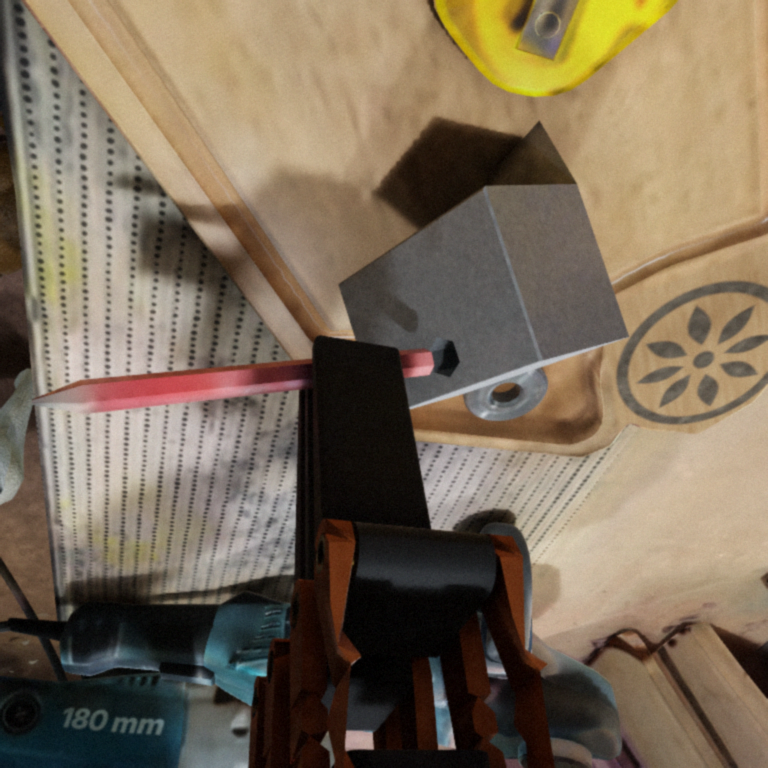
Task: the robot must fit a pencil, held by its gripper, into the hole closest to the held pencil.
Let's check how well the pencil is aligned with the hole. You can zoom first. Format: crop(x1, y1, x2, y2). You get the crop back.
crop(380, 300, 480, 400)
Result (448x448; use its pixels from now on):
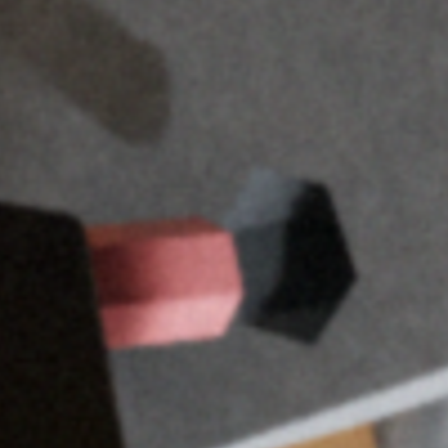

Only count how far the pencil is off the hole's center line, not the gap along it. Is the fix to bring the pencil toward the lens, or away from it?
Away from the lens, 5 mm.

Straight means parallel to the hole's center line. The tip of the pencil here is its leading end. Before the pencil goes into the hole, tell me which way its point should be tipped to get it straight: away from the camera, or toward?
Away

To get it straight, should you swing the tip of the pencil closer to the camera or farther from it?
farther

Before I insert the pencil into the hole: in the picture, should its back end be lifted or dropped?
Dropped
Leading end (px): [209, 275]
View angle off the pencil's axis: 58°
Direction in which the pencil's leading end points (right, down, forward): [0.88, -0.10, 0.47]
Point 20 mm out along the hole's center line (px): [52, 310]
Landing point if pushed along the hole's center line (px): [333, 246]
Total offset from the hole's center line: 5 mm
